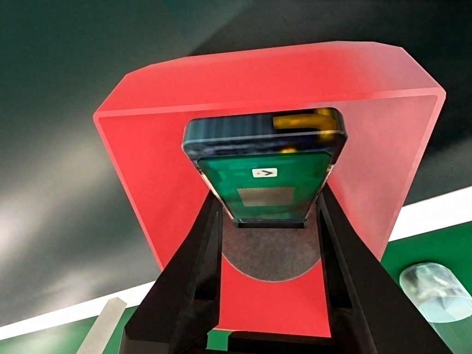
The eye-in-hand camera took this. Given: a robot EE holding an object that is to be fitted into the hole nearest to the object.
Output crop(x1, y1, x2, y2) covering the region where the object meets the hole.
crop(160, 60, 340, 240)
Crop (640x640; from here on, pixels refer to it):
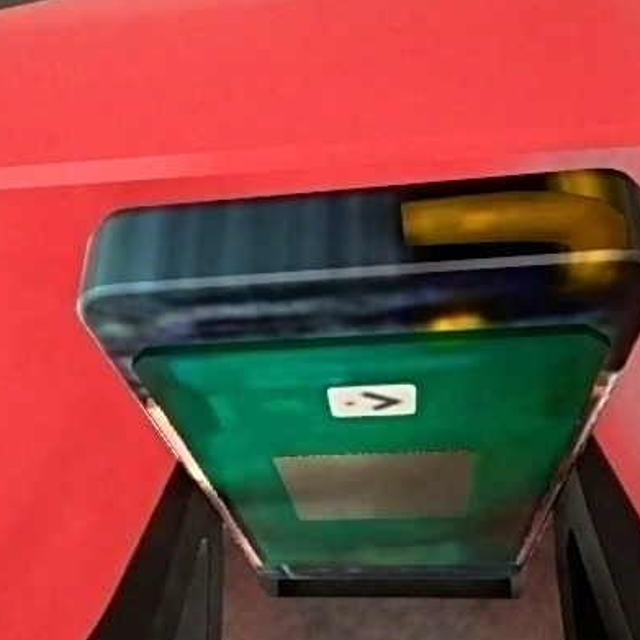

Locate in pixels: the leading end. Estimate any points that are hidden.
(386, 555)

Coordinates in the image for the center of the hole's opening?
(388, 558)

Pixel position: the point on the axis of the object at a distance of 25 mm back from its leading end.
(382, 519)

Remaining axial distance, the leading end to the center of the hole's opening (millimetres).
Can't tell exactly when looking along the axis: probably 2 to 21 mm. A side view would help.

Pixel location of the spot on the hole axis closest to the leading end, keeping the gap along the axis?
(387, 552)

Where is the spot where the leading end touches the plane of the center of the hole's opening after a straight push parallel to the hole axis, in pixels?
(387, 561)

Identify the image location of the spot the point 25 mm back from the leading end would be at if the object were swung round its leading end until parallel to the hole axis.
(383, 526)

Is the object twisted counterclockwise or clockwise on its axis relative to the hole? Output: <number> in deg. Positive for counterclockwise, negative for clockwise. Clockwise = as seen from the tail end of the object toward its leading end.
0

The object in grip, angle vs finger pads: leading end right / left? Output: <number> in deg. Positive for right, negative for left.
0

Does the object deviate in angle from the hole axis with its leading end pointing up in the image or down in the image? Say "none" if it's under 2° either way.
down

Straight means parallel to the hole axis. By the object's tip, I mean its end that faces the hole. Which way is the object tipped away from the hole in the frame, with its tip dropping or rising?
dropping

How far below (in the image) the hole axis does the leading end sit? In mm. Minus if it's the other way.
1
